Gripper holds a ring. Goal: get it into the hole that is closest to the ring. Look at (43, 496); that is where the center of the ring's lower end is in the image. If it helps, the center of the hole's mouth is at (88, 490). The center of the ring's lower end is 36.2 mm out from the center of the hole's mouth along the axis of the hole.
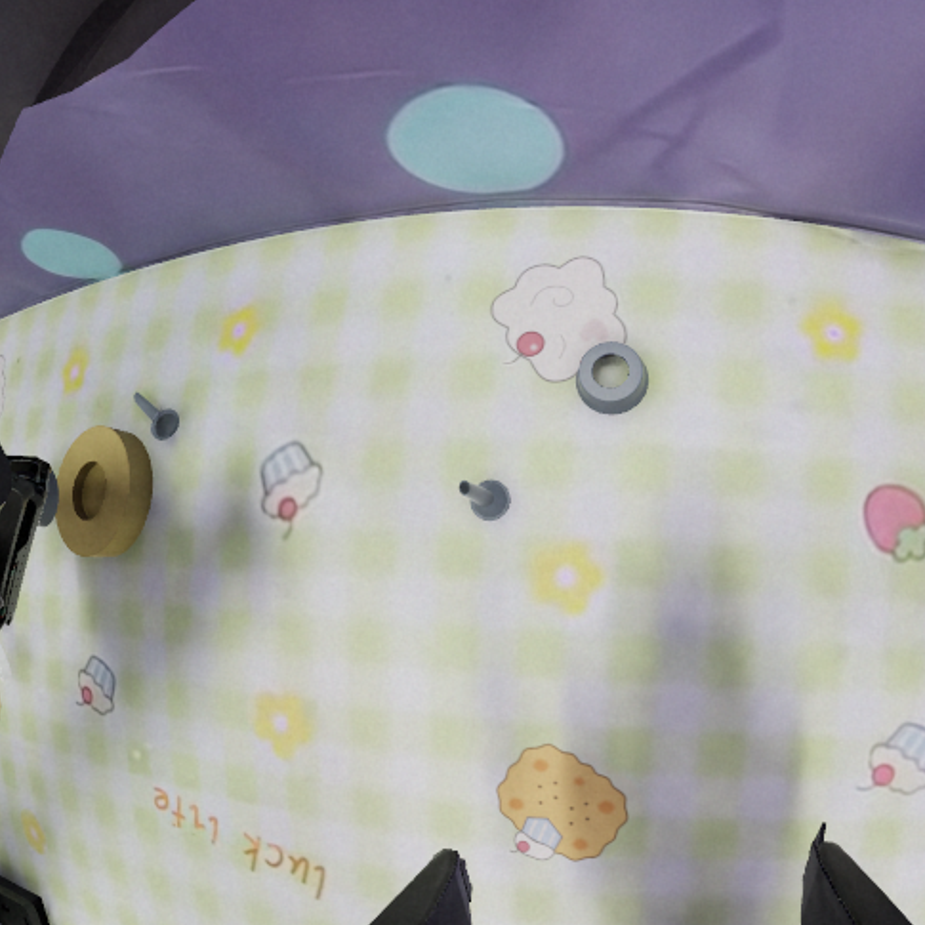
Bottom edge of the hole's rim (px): (84, 520)
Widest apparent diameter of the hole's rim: 60 px
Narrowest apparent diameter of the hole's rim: 33 px
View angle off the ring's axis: 56.4 degrees
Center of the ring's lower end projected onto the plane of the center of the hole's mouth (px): (85, 501)
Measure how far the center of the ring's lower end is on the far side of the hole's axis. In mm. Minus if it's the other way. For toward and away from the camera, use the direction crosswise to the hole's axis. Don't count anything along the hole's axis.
2
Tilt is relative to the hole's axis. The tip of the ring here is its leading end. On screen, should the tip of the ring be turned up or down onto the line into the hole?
down
